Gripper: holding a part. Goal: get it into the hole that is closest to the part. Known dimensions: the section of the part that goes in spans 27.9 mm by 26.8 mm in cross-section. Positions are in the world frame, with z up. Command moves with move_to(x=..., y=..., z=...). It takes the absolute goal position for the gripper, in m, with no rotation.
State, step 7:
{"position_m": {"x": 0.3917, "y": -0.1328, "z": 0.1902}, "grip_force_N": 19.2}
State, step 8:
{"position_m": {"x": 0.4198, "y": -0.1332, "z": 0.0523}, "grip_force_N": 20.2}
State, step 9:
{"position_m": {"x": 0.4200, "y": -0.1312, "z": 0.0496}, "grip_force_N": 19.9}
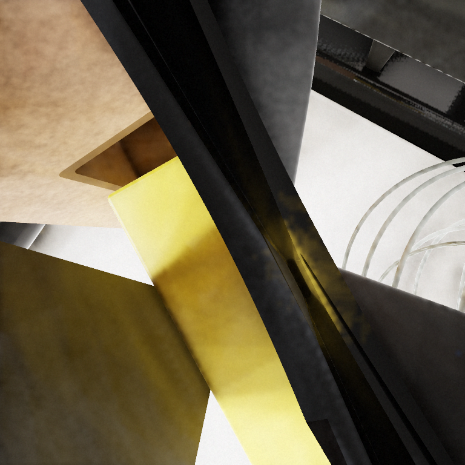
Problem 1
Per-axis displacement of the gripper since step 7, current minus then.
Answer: {"x": 0.0283, "y": 0.0016, "z": -0.1406}
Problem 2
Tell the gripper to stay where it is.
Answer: move_to(x=0.4200, y=-0.1312, z=0.0496)
